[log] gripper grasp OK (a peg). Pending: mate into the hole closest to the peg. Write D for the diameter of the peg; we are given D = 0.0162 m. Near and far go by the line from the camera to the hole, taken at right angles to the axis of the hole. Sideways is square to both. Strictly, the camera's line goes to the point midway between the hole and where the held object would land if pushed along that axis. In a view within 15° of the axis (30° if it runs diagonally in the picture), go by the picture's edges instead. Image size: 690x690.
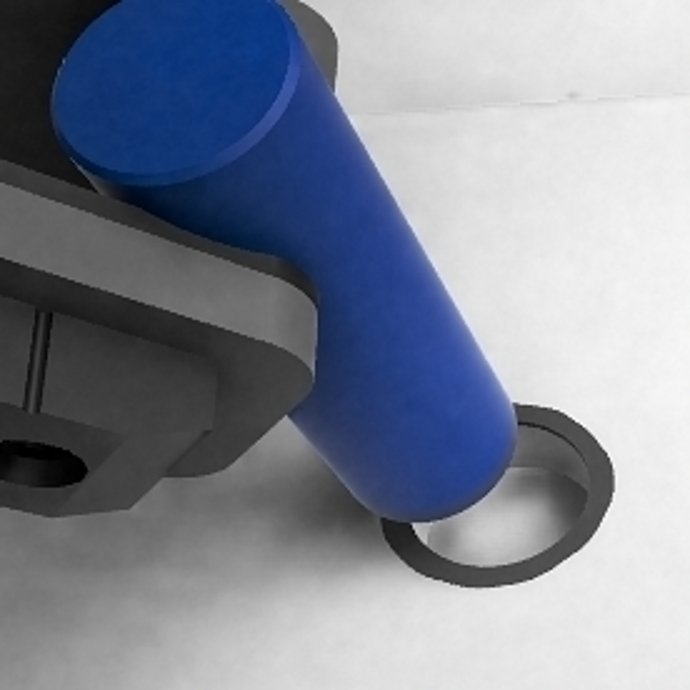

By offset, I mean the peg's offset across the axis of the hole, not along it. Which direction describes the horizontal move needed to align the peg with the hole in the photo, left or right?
Right
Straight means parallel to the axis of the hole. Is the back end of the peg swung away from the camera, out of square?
No
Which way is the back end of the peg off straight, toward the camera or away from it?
Toward the camera, by 8°.
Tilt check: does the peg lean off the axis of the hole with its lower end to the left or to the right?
Right
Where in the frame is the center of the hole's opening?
[498, 491]
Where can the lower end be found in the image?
[430, 443]
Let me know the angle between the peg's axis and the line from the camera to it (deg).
34
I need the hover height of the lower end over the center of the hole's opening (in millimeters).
9
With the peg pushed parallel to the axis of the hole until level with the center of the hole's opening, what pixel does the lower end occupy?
[453, 503]
